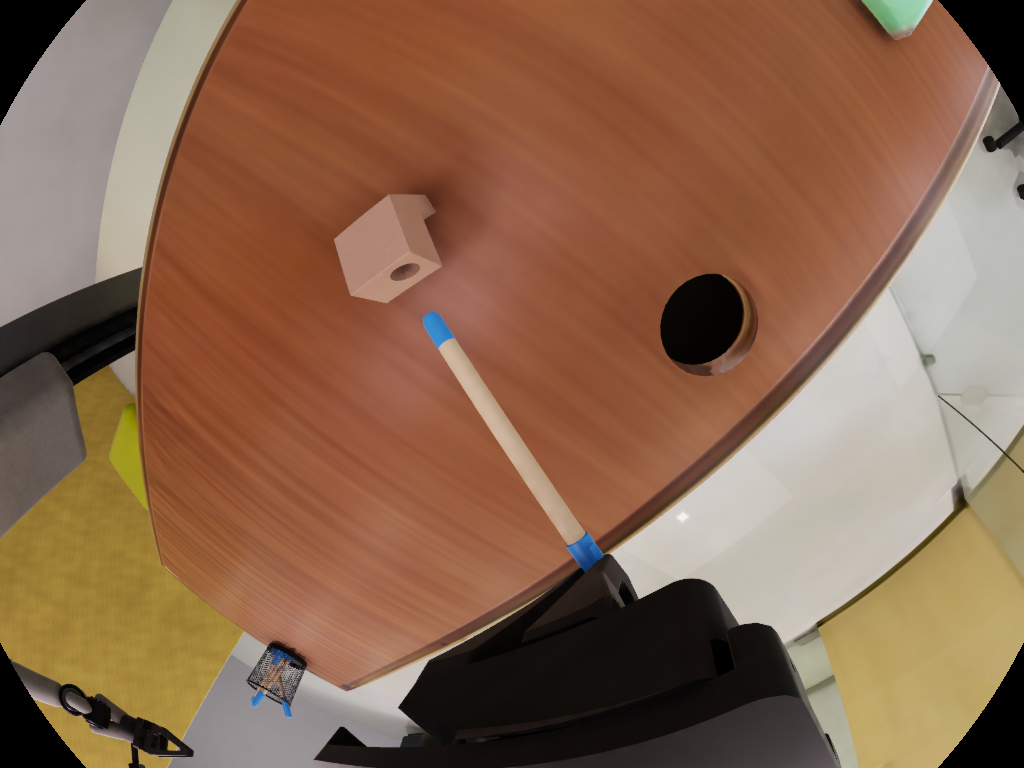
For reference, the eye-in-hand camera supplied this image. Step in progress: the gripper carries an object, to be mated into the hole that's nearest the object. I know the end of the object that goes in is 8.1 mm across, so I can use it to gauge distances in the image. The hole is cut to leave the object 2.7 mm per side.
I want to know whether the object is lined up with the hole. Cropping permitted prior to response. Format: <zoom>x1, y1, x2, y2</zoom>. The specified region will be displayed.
<zoom>330, 220, 510, 400</zoom>
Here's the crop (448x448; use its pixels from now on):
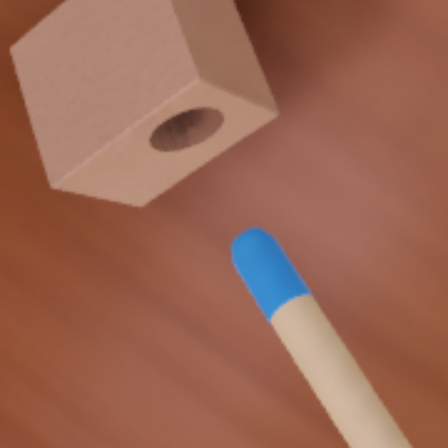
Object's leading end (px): (246,239)
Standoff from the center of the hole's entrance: 22.9 mm

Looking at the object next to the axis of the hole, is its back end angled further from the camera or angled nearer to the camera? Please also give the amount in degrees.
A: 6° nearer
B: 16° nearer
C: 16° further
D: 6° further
A

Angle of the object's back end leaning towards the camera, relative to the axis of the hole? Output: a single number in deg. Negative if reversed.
6
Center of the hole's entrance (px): (187,130)

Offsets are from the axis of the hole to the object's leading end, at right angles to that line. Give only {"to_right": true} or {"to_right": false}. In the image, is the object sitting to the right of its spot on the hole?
{"to_right": true}

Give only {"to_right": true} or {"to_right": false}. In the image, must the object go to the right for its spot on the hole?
{"to_right": false}
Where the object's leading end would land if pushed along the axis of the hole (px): (201,122)
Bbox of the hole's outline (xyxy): [149, 107, 223, 151]
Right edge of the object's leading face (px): (265,228)
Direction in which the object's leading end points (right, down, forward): [-0.55, -0.81, 0.18]
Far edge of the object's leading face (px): (250,247)

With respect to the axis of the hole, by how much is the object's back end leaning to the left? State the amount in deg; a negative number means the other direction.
-10

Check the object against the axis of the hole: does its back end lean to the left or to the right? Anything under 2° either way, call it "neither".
Right
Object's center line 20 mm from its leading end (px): (309,337)
